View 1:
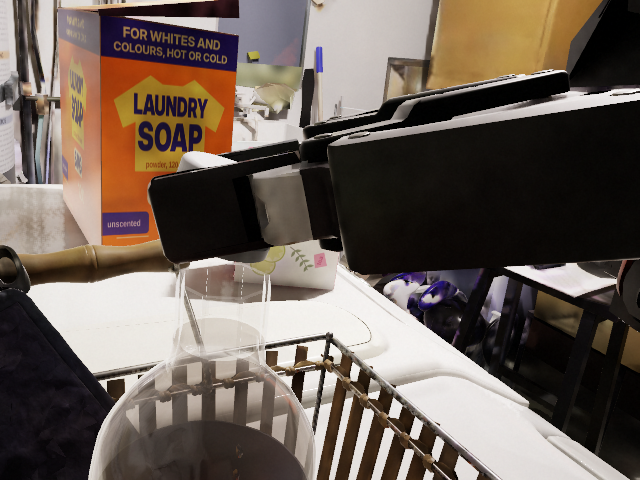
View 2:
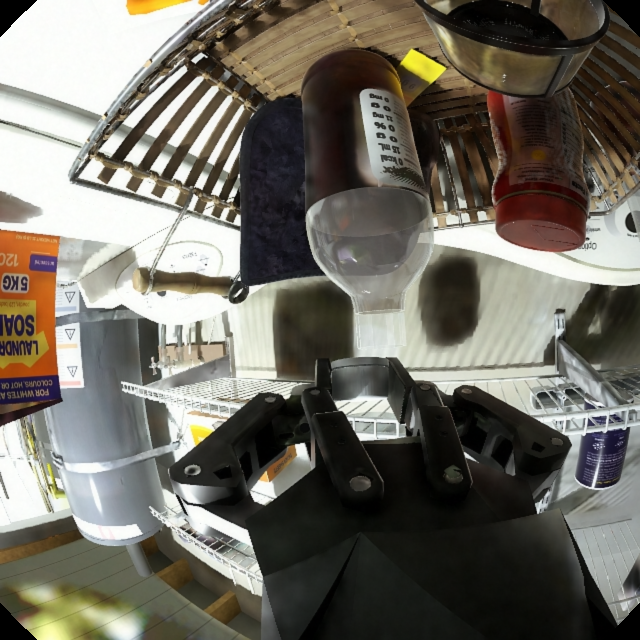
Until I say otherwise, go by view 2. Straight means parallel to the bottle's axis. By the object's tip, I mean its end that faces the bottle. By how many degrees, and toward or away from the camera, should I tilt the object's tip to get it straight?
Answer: 15 degrees, toward the camera.
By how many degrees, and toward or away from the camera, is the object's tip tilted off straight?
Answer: 15 degrees, away from the camera.
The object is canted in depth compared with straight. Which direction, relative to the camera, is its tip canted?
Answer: Away from the camera
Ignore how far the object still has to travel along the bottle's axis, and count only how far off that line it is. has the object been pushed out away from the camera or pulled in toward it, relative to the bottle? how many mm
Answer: pushed out away from the camera, 2.9 mm
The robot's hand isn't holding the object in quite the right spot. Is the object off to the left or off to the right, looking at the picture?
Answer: It's off to the left.
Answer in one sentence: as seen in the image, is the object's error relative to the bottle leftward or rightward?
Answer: Its error is leftward.
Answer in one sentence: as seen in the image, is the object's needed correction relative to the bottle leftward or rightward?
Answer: Its needed correction is rightward.
